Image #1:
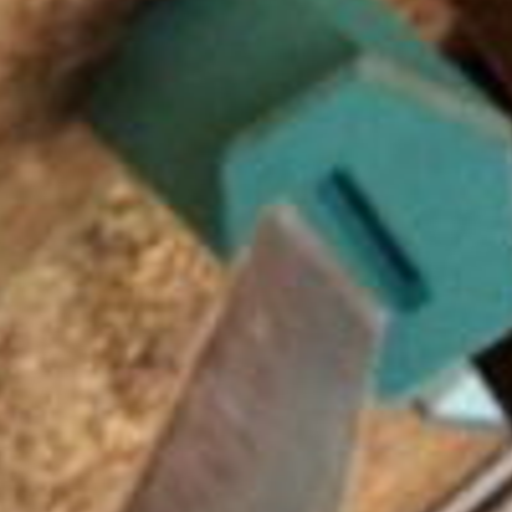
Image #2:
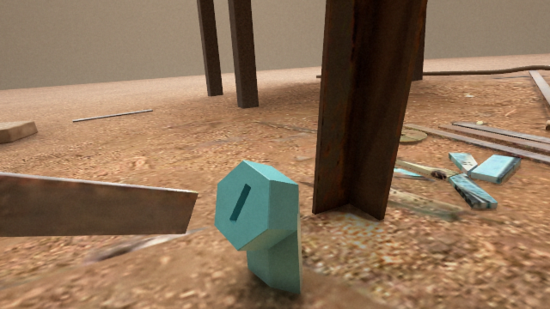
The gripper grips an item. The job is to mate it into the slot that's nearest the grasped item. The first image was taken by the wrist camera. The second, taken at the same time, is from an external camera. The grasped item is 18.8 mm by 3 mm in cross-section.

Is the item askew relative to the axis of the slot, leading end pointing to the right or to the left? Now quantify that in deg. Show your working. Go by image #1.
Leading end at (325, 260)
50 mm back along its center line: (290, 361)
If it were straight, that would be at (295, 367)
The difference has a component of 4.5 px to the left
At about 10.01 px/mm, that's 4.5 / 10.01 = 0.4 mm
Its tail end leans asin(0.4 / 50) = 0° that way
Answer: 0 degrees

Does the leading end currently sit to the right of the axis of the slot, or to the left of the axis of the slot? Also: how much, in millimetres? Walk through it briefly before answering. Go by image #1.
Leading end at (325, 260), slot at (373, 240)
Gap along the axis ≈ 26.8 mm
Pushed straight in, it lands at (338, 216)
Its miss has a component of 34.6 px to the left
Scale that way ≈ 7.82 px/mm
Offset = 34.6 / 7.82 = 4.4 mm
Answer: left, 4.4 mm

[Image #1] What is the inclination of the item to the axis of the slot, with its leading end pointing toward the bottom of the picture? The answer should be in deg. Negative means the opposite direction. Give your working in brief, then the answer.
Leading end at (325, 260)
50 mm back along its center line: (290, 361)
If it were straight, that would be at (295, 367)
The difference has a component of 6.4 px toward the top of the picture
At about 9.76 px/mm, that's 6.4 / 9.76 = 0.7 mm
Its tail end leans asin(0.7 / 50) = 1° that way, so its leading end points toward the bottom of the picture
Answer: +1

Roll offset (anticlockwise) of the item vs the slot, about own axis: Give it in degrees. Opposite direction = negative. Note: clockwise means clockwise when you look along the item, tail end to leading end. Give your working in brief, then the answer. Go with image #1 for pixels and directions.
Across its leading end, its midline runs from (272, 201) to (379, 320)
Matched to the slot, that would run from (280, 195) to (372, 326)
So it's rolled about 7° anticlockwise
Answer: +7

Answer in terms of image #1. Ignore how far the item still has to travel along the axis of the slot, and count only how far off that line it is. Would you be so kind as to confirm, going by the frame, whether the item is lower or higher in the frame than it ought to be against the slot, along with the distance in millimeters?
Higher, 3.0 mm

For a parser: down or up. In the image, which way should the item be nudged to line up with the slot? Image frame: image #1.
down
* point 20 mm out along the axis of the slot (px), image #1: (365, 274)
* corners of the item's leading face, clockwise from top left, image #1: (263, 209), (281, 193), (389, 312), (370, 328)
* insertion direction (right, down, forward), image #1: [0.24, -0.04, 0.97]
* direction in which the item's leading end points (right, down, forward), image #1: [0.25, -0.03, 0.97]
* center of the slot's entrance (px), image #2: (240, 204)
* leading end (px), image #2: (190, 212)
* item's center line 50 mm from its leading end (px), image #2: (52, 207)
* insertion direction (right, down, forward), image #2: [0.66, 0.18, 0.73]
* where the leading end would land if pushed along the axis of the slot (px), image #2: (238, 215)
